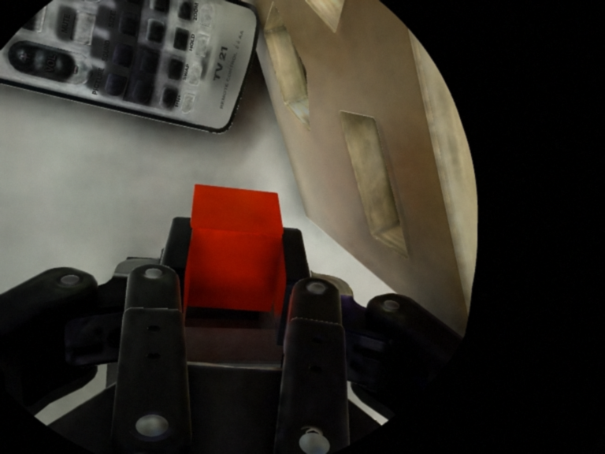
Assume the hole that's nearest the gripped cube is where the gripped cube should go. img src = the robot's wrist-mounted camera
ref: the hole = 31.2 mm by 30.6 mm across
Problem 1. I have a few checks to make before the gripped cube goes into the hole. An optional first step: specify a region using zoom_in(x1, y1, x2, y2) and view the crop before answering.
zoom_in(120, 170, 360, 410)
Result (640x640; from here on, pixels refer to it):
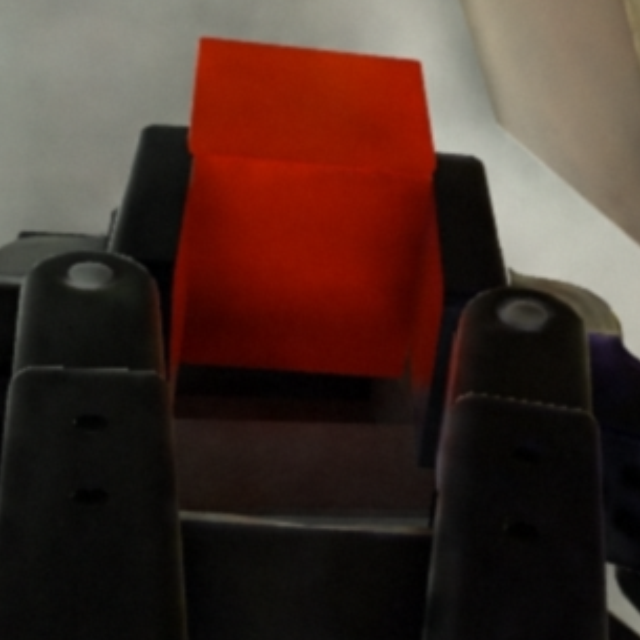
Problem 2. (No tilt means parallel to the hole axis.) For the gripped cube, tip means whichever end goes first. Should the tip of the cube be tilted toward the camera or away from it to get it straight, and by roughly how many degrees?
Toward the camera, 17°
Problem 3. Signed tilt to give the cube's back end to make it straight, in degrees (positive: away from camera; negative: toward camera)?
+17°
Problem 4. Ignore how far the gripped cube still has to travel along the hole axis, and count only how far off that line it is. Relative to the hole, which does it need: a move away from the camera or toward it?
toward
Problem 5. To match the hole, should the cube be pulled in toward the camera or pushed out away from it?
Pulled in
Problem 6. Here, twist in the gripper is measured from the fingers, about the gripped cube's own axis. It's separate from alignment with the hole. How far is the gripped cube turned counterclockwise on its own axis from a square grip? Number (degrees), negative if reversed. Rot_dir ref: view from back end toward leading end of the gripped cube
+2
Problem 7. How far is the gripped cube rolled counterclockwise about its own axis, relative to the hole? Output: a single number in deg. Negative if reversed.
-4
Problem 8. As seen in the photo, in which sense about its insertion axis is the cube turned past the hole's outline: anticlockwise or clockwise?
clockwise
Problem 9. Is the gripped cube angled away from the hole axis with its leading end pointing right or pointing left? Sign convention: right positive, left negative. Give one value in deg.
-2
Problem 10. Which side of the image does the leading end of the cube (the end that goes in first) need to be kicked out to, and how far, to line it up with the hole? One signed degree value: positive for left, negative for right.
-2°
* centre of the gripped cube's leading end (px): (287,300)
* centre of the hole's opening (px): (280,372)
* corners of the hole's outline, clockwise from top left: (158,324), (377,333), (417,425), (165,418)
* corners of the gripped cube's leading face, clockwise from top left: (181,228), (389,246), (402,380), (167,363)
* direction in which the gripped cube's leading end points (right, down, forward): [-0.18, 0.85, 0.49]
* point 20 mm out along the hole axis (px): (296,225)
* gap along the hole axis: 8.9 mm
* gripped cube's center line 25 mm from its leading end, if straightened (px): (306,114)
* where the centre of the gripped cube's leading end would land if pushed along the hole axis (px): (280,364)
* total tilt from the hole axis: 17 degrees
